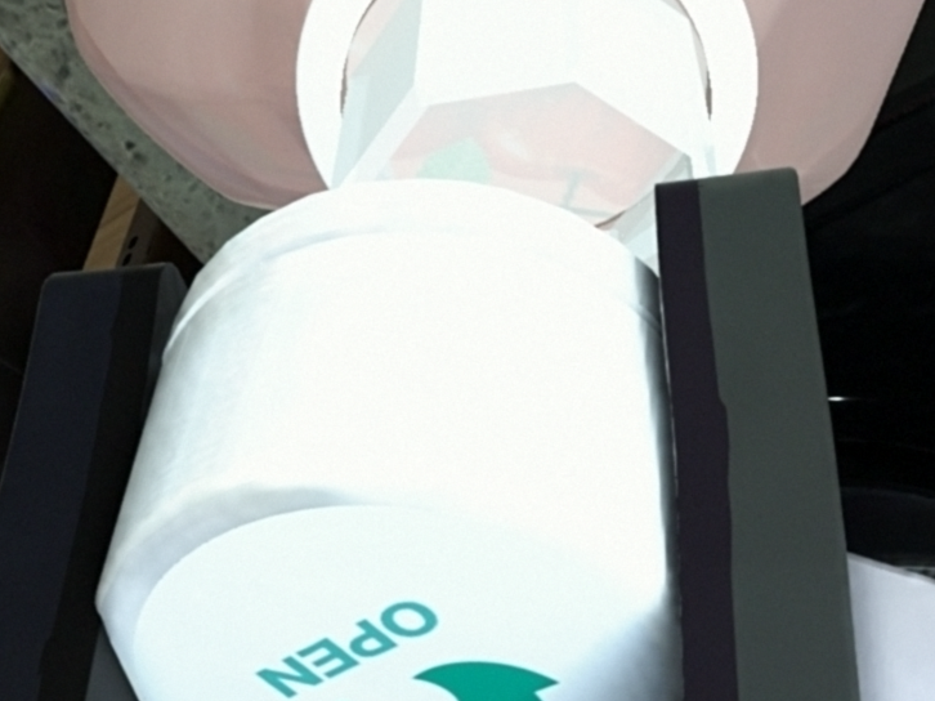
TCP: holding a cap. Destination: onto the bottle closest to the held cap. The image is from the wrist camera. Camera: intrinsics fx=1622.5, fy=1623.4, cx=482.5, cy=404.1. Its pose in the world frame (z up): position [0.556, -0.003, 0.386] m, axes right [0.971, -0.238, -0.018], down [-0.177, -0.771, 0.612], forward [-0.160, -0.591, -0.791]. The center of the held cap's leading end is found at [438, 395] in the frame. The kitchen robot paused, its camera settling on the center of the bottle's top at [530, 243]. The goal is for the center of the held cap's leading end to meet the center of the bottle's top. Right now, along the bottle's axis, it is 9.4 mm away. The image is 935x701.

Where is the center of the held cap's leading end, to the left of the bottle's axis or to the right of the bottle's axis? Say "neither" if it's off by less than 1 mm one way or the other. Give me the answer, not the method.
Left
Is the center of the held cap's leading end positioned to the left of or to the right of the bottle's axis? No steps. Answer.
Left
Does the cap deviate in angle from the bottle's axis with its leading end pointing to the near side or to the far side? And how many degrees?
4° to the near side
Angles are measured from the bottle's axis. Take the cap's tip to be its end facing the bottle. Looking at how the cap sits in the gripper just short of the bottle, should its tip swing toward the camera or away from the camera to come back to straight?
Its tip should swing 4° away from the camera.
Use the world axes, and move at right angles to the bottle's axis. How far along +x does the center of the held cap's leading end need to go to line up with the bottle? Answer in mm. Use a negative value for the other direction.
6.3
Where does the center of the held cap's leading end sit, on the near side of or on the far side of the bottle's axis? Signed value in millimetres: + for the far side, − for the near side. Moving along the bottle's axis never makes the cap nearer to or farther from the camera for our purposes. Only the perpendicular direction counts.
4.8
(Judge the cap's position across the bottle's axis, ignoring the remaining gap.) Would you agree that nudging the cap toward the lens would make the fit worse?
No
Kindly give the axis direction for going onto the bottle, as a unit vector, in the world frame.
[0.00, 0.00, -1.00]
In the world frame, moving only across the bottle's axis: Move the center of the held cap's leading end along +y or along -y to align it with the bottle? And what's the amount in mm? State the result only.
3.2 mm +y
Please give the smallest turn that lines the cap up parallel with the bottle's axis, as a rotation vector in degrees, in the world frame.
[-4, 3, 0]
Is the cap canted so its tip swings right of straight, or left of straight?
Right
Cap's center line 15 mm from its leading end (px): [418, 587]
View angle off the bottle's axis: 32°
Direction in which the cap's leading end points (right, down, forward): [0.05, -0.67, 0.74]
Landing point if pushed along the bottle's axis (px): [444, 304]
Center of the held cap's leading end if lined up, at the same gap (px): [531, 331]
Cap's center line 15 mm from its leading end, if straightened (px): [426, 572]
